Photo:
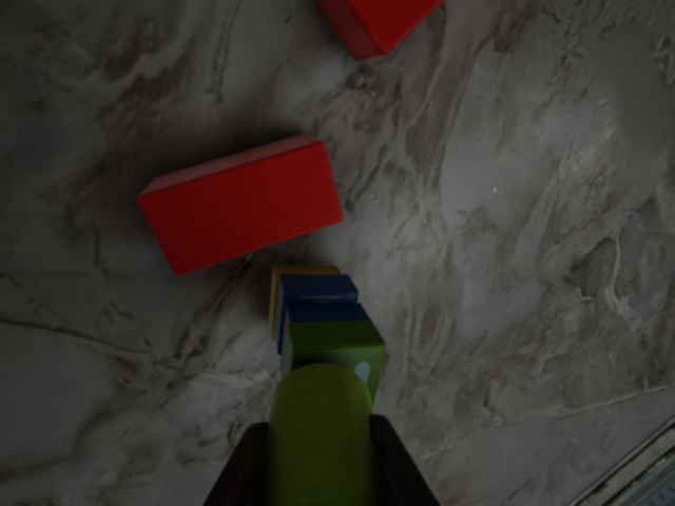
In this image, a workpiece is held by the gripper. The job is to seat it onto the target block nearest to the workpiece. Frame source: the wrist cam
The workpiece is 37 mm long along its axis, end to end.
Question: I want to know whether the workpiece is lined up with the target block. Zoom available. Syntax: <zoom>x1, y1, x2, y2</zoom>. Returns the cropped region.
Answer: <zoom>180, 256, 430, 506</zoom>
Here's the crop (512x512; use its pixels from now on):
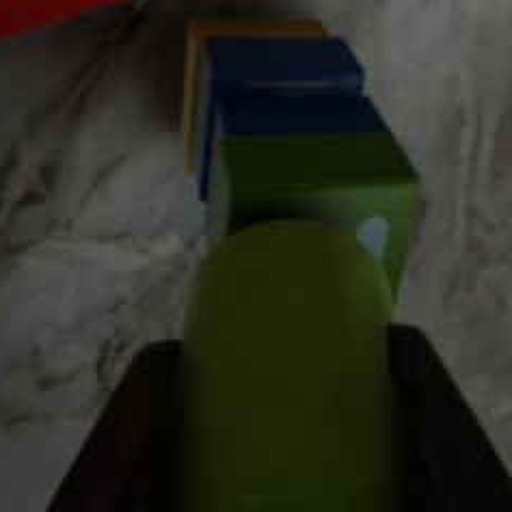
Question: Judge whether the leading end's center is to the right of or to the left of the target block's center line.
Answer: left
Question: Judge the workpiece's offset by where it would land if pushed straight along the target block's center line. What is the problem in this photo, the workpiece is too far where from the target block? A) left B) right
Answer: A
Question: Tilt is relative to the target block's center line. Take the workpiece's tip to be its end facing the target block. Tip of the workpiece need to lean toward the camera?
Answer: Yes
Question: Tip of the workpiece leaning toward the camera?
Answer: No
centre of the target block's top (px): (319,265)
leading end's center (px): (288,298)
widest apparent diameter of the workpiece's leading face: 202 px
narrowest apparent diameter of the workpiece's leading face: 157 px
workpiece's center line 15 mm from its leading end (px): (290,388)
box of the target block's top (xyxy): [216, 178, 424, 350]
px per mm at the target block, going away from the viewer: 5.1
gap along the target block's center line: 5.2 mm
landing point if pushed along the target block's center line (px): (280,272)
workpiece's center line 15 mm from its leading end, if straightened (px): (314,385)
